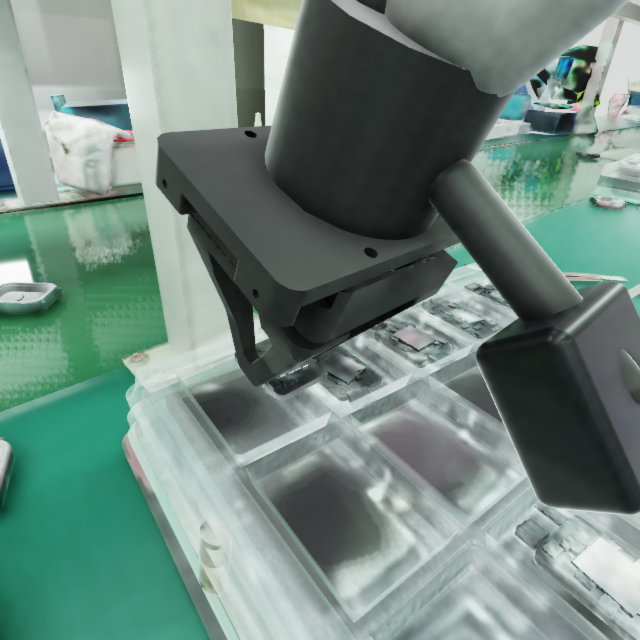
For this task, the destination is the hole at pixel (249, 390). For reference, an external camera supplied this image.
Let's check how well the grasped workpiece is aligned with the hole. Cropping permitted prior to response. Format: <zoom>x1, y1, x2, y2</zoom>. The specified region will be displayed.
<zoom>100, 260, 420, 580</zoom>
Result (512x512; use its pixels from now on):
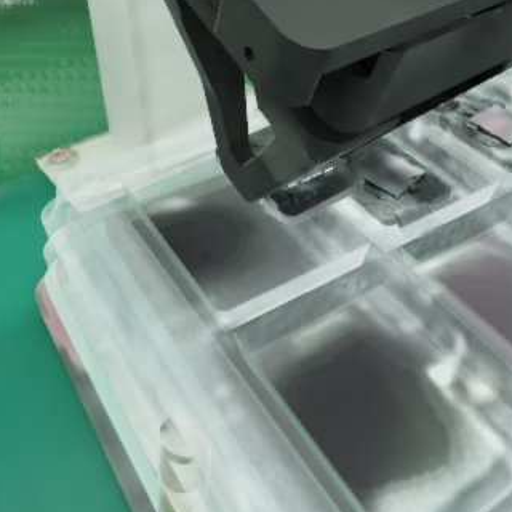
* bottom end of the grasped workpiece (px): (288, 172)
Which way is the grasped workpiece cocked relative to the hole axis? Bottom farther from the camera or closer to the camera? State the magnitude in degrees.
farther, 3°
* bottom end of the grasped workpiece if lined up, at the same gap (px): (237, 197)
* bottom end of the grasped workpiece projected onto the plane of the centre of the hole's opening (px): (288, 182)
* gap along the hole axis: 4.0 mm
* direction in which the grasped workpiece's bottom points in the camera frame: [-0.08, 0.84, 0.54]
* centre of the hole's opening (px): (238, 208)
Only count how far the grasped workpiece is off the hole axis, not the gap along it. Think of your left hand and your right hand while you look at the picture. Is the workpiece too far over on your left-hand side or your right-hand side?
It's too far over on the right-hand side.
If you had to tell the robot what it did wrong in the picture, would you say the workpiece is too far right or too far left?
I'd say it's too far right.
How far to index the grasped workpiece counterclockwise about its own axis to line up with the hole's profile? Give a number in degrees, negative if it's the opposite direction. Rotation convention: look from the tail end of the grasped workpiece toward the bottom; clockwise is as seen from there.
-6
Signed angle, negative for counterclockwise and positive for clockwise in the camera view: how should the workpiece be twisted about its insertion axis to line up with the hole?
6°
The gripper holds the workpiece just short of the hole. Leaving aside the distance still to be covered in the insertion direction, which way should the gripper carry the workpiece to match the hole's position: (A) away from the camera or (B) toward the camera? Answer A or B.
B
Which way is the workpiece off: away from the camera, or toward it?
away
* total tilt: 4°
